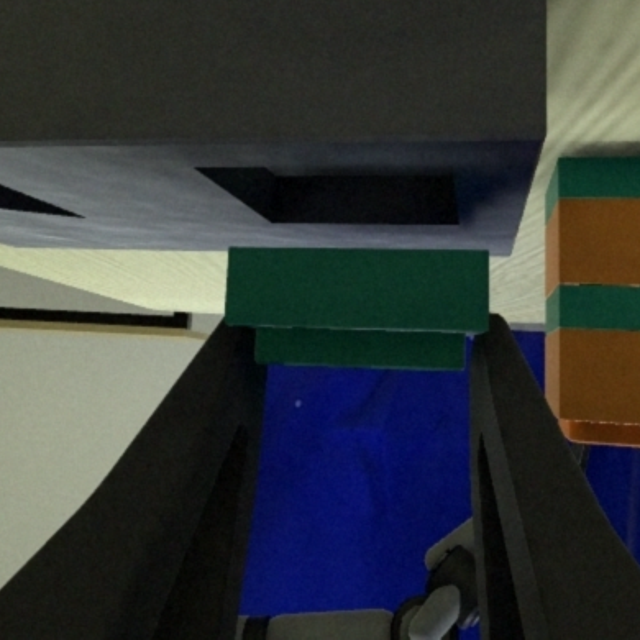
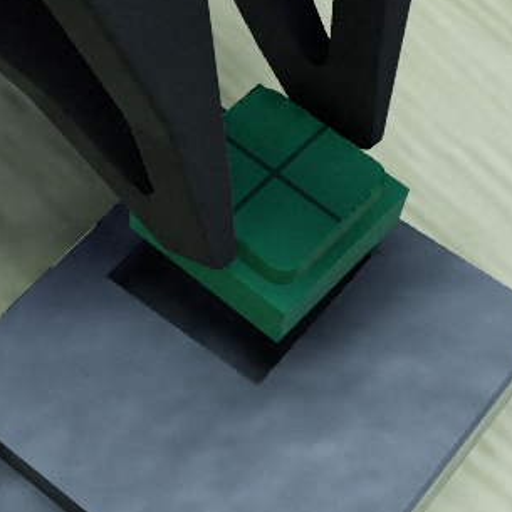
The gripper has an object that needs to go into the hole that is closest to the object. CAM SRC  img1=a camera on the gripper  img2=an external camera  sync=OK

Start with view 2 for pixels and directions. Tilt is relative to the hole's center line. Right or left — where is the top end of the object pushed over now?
It is pushed over to the right.
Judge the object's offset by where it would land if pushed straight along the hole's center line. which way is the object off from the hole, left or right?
right
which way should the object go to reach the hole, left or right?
left
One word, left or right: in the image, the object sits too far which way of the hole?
right
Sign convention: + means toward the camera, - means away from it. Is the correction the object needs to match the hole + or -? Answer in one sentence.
The correction is +.
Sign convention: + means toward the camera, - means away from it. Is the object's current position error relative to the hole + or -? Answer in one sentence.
The error is -.
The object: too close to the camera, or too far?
Too far
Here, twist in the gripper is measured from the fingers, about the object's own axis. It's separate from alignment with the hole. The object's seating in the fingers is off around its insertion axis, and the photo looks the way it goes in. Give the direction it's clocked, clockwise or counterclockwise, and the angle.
counterclockwise, 4°
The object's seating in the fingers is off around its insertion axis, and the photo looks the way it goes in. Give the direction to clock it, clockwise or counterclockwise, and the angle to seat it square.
clockwise, 4°
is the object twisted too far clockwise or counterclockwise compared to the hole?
clockwise
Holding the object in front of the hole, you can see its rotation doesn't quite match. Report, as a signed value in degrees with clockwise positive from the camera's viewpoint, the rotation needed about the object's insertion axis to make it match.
-3 degrees
